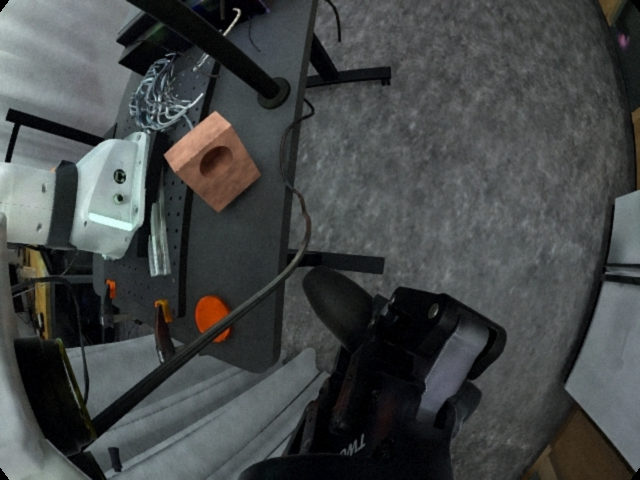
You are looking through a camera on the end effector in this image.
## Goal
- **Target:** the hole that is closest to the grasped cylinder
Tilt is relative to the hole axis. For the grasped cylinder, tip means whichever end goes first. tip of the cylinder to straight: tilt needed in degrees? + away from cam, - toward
-18°
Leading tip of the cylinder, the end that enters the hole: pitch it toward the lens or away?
Toward the lens
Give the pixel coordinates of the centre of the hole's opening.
(216, 162)
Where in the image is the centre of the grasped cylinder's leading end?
(314, 277)
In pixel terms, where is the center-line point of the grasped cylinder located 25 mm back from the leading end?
(333, 297)
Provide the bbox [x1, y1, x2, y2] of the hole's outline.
[199, 146, 232, 178]
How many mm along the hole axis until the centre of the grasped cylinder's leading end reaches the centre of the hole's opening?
163.3 mm
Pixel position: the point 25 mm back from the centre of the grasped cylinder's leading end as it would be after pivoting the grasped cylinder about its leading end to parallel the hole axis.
(335, 300)
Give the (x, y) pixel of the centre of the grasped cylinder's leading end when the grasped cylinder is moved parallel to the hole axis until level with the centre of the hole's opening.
(214, 164)
